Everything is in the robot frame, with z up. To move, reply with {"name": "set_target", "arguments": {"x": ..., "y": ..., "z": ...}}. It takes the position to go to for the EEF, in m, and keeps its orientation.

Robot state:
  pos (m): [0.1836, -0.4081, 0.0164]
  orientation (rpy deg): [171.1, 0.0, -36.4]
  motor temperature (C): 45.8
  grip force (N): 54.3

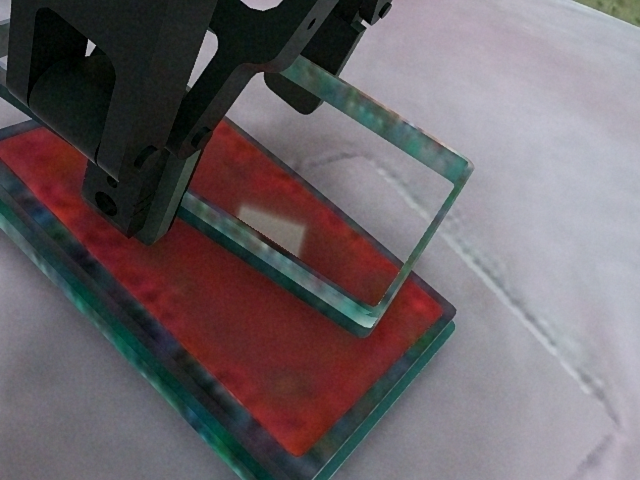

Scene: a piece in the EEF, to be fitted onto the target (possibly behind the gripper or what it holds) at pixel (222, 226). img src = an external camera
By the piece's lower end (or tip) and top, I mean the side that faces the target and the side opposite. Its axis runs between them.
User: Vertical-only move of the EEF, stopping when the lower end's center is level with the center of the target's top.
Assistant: {"name": "set_target", "arguments": {"x": 0.1836, "y": -0.4081, "z": 0.0076}}
